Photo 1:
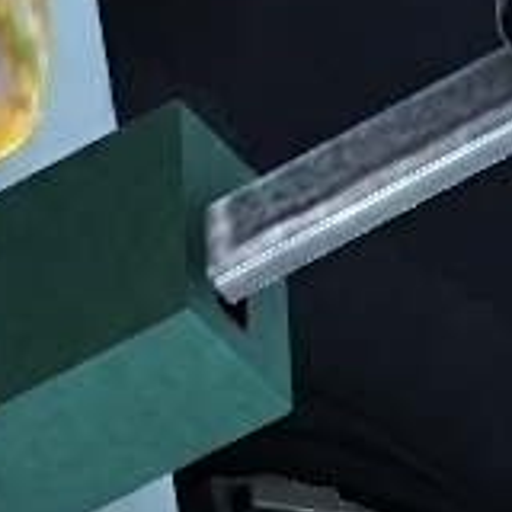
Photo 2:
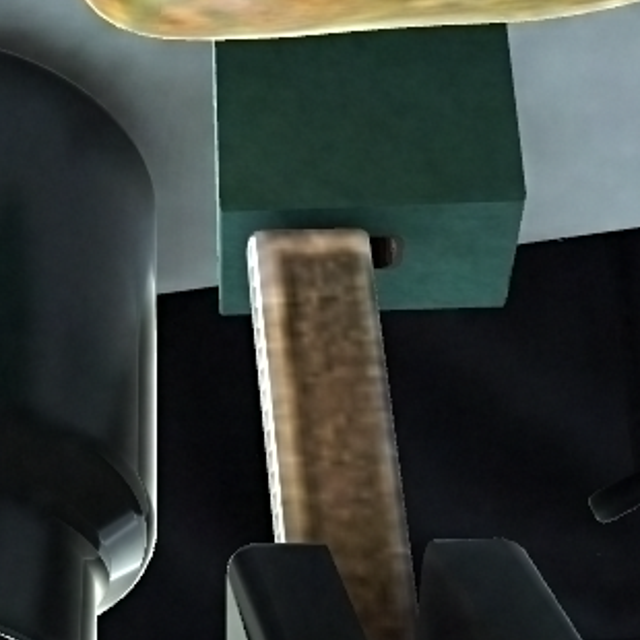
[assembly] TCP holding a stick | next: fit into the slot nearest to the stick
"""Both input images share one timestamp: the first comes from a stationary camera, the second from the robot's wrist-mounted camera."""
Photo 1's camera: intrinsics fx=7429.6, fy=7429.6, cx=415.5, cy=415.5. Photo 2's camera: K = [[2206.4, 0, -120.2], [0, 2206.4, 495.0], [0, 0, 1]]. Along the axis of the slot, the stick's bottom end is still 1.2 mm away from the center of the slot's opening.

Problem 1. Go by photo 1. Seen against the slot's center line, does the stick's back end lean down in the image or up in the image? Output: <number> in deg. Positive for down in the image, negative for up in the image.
-1

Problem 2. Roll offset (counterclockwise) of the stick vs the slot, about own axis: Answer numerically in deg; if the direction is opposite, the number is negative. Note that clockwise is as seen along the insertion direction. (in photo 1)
-4

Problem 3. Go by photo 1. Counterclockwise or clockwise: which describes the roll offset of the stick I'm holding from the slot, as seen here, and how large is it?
Clockwise, 4°.

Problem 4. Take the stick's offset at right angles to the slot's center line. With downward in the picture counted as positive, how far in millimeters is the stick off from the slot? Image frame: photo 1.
-1.8 mm

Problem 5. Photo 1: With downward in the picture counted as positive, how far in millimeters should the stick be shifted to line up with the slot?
+1.8 mm

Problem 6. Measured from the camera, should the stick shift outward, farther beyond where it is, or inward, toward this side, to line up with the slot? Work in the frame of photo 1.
Outward

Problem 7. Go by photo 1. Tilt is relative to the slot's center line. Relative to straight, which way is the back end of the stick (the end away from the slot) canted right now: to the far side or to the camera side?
Far side

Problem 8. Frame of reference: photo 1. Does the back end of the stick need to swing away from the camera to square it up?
No
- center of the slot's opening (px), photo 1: [229, 272]
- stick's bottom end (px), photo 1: [214, 257]
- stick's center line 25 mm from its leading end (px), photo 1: [453, 129]
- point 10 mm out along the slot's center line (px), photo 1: [323, 223]
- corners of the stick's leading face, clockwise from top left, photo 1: [200, 205], [224, 232], [228, 310], [203, 283]
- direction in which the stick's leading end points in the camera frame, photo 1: [-0.84, 0.44, 0.33]
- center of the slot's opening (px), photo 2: [329, 254]
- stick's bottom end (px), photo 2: [306, 237]
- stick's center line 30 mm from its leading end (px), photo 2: [340, 535]
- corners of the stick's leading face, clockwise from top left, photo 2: [248, 226], [369, 222], [363, 248], [244, 252]
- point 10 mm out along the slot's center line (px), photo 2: [335, 345]
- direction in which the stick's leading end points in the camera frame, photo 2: [0.00, -0.87, 0.49]
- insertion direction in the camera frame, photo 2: [0.06, -0.86, 0.50]
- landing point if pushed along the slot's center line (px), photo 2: [305, 226]
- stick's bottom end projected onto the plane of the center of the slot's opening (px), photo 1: [202, 263]

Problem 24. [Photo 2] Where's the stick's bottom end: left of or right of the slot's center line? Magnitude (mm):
left, 2.0 mm

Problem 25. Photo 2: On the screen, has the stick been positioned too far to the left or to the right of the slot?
It has been positioned too far to the left.

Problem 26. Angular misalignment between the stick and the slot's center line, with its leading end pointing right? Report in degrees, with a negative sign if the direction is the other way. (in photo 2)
-3

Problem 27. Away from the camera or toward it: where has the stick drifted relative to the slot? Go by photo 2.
Toward it

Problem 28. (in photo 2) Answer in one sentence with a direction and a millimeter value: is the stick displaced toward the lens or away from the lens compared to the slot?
It is displaced 4.4 mm toward the lens.
